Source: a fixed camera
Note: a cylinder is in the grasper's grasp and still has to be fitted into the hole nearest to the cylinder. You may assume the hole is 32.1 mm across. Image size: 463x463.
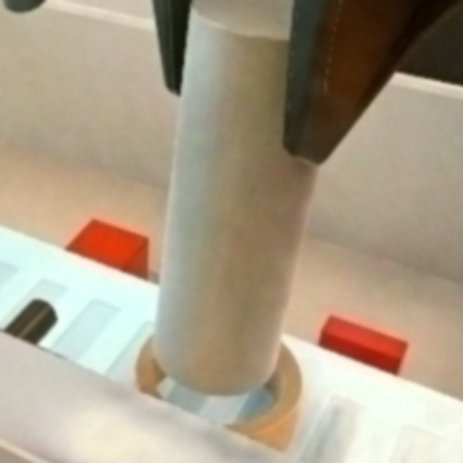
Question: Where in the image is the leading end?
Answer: (213, 352)
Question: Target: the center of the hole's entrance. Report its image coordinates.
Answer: (217, 371)
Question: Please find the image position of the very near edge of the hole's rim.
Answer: (213, 422)
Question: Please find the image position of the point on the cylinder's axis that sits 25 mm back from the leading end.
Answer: (226, 271)
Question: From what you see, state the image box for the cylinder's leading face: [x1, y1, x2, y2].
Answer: [152, 312, 275, 397]
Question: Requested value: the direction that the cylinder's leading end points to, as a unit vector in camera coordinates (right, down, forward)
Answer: [-0.01, 0.83, 0.56]
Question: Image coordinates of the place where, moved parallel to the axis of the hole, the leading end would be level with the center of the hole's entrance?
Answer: (211, 373)
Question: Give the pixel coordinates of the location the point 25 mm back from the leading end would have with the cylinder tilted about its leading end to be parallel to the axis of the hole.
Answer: (220, 274)
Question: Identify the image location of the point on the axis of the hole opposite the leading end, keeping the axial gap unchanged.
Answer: (219, 350)
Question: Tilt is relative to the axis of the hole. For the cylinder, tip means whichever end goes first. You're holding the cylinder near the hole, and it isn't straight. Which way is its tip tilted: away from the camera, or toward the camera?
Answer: toward
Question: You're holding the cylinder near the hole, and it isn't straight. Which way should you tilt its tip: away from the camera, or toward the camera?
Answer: away
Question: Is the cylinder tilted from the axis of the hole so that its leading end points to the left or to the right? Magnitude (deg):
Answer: 3° left
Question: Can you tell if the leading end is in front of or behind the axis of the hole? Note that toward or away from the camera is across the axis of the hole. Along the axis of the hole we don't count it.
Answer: In front
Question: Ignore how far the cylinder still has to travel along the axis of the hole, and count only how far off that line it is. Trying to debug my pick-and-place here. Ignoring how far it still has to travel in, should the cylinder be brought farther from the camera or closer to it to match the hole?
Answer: Farther
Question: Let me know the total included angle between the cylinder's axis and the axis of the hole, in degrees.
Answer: 4
